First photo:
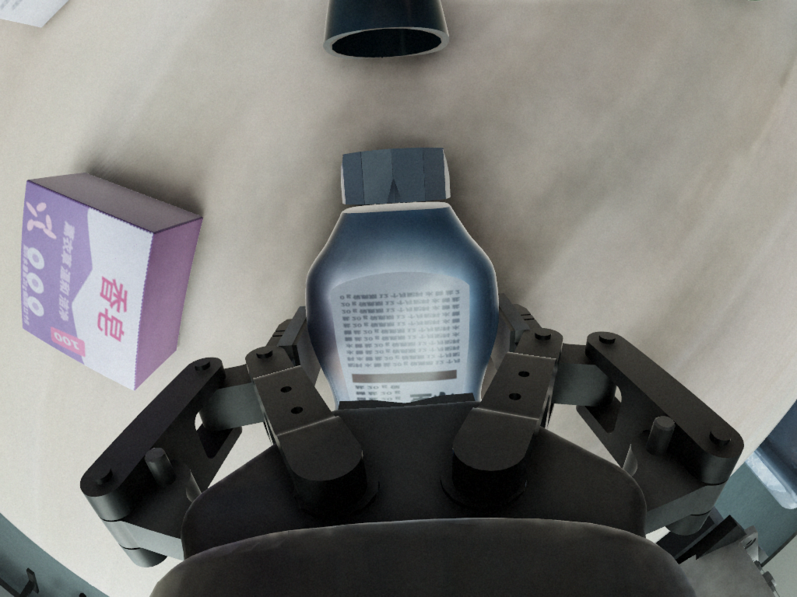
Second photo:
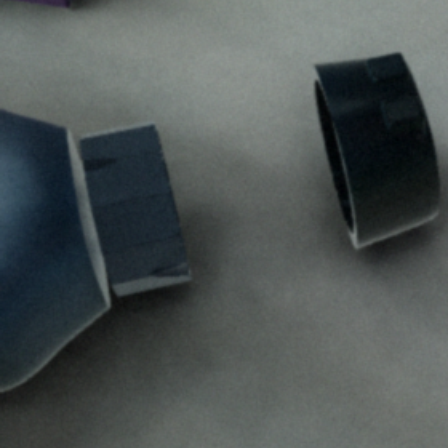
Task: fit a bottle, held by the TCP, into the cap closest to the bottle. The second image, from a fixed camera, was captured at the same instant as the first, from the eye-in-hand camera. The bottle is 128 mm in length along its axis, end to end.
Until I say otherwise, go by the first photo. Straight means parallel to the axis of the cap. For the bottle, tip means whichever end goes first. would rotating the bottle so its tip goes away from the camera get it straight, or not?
no

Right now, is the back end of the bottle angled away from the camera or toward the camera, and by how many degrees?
Toward the camera, 3.2 degrees

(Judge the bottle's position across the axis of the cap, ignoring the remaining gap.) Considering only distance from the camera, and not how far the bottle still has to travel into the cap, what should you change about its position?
Move it closer to the camera

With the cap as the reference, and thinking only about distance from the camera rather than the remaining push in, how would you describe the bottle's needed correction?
Closer to the camera
